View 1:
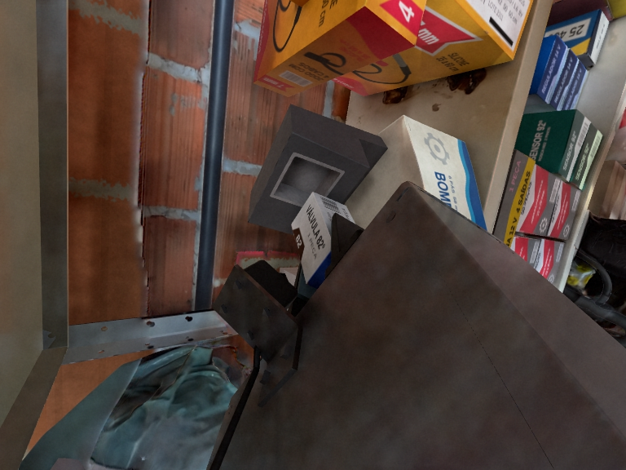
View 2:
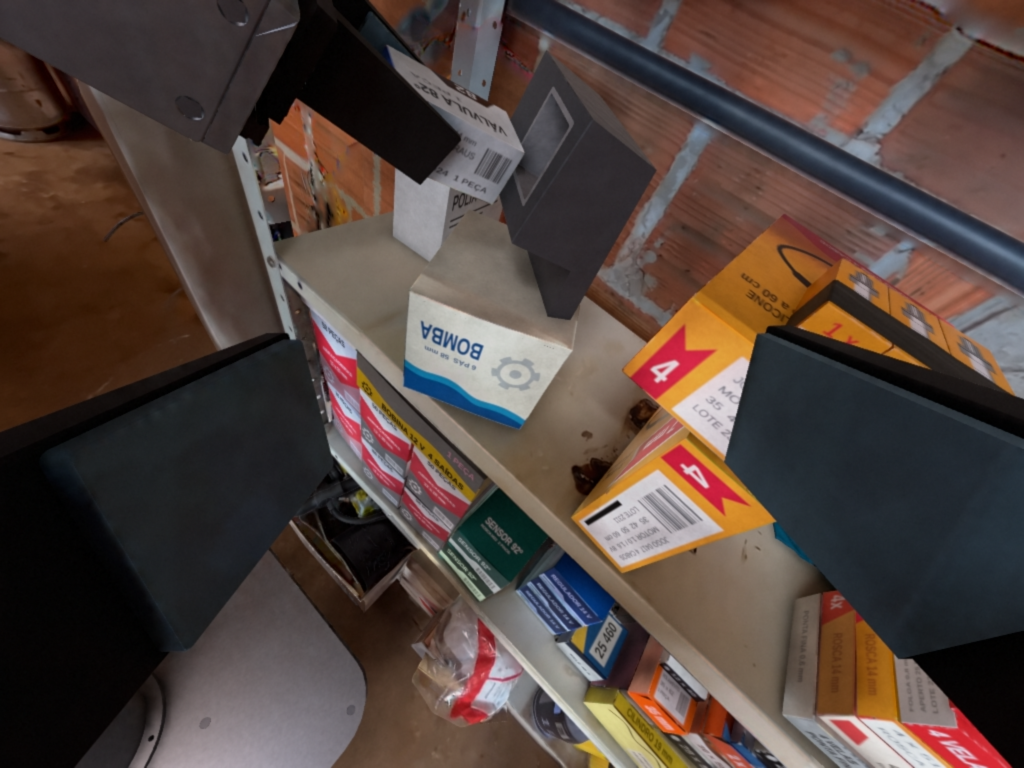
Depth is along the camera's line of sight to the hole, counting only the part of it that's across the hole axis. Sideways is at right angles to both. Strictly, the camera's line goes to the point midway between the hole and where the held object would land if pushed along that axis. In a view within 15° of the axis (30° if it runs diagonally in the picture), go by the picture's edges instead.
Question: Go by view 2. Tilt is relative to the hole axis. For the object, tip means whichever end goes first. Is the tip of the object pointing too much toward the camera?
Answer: No
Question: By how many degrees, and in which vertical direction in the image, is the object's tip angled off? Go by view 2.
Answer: 3° up
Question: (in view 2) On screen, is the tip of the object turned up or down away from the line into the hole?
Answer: up
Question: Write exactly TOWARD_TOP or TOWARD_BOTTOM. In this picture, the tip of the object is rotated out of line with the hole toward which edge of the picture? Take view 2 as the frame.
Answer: TOWARD_TOP
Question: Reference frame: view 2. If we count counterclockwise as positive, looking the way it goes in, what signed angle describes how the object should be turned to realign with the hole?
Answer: 5°
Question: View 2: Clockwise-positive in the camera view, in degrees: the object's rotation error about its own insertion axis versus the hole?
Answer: 5°
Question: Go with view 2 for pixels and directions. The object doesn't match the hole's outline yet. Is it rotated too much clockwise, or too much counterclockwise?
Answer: It's rotated too much clockwise.
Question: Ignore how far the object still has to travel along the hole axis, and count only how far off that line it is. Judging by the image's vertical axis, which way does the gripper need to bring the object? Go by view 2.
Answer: Up
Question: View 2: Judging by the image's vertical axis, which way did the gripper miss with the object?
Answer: Down
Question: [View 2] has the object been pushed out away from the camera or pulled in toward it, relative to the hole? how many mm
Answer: pushed out away from the camera, 25 mm
